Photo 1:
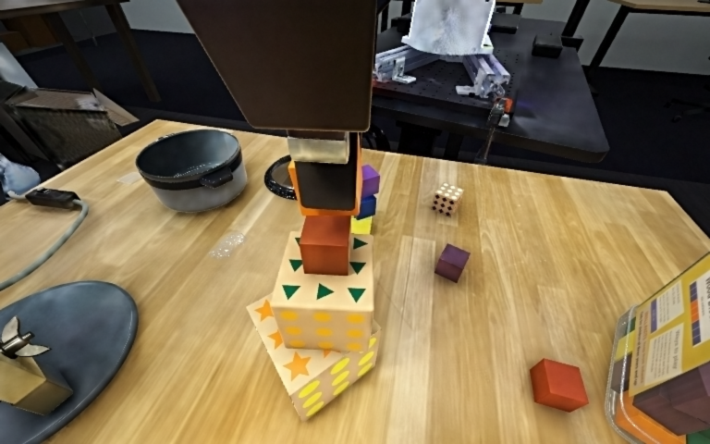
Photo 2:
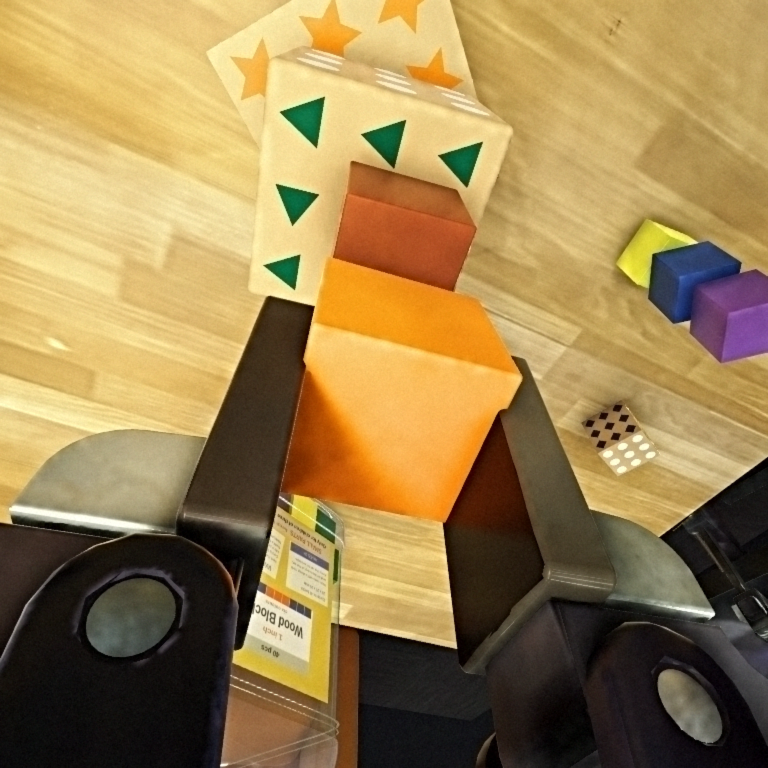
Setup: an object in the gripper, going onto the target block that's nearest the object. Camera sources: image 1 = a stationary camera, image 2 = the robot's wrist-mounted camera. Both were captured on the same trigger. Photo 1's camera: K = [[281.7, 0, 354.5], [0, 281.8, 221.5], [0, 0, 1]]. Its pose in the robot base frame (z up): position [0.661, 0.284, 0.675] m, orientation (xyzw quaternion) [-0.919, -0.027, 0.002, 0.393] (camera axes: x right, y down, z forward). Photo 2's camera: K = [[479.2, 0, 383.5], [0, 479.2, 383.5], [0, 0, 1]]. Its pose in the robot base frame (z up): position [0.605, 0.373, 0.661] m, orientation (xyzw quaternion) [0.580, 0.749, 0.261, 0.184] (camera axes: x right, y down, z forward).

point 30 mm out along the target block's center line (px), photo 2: (405, 353)
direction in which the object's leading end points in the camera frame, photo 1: [0.09, 0.71, 0.69]
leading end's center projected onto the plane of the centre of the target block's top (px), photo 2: (379, 290)
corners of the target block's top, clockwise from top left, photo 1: (307, 209), (351, 211), (348, 246), (298, 243)
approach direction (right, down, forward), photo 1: [-0.02, 0.72, 0.69]
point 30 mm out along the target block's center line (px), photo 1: (323, 179)
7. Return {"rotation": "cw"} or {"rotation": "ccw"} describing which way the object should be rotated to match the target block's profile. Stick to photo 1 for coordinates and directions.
{"rotation": "ccw"}
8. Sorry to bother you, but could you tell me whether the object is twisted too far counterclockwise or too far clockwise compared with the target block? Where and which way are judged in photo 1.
Clockwise
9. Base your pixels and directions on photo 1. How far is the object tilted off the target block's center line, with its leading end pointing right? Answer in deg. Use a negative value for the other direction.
6
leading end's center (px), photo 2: (382, 346)
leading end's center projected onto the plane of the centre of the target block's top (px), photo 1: (335, 229)
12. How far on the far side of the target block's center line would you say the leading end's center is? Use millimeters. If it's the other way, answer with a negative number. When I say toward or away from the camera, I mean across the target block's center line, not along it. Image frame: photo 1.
-2.8
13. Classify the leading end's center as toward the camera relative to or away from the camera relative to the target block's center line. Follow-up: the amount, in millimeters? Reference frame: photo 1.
toward, 2.8 mm
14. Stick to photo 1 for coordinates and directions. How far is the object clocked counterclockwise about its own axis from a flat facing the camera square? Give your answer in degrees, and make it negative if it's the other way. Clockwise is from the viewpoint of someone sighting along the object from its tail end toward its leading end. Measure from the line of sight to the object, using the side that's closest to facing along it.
-14
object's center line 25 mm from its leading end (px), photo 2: (389, 436)
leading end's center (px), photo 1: (334, 197)
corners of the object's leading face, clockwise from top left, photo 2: (326, 255), (479, 298), (427, 421), (293, 390)
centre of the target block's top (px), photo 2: (396, 270)
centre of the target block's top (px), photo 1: (326, 226)
